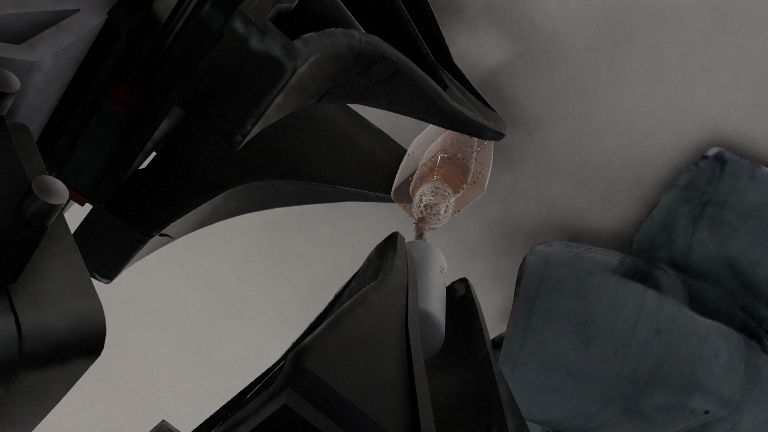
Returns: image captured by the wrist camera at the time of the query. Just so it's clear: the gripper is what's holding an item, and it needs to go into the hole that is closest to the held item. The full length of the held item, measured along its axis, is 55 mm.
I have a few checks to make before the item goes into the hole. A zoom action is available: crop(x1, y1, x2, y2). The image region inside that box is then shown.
crop(360, 180, 490, 310)
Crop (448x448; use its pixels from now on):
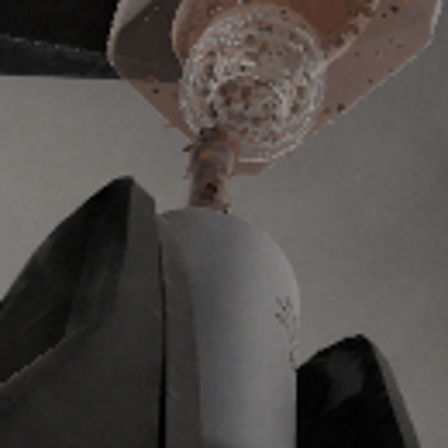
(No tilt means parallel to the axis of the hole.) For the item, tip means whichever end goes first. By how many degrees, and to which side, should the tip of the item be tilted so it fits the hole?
4.9° to the right
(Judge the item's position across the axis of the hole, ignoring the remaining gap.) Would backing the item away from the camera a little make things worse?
Yes
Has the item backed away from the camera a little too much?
Yes
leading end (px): [216, 140]
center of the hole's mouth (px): [246, 111]
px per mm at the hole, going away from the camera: 9.9
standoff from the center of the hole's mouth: 2.8 mm
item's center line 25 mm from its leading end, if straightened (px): [161, 325]
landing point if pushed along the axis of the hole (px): [222, 122]
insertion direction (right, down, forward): [0.21, -0.54, 0.81]
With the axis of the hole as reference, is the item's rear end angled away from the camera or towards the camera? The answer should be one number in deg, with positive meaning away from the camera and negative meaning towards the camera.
-8.6
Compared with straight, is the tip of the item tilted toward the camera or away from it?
The tip is tilted 8.6° away from the camera.
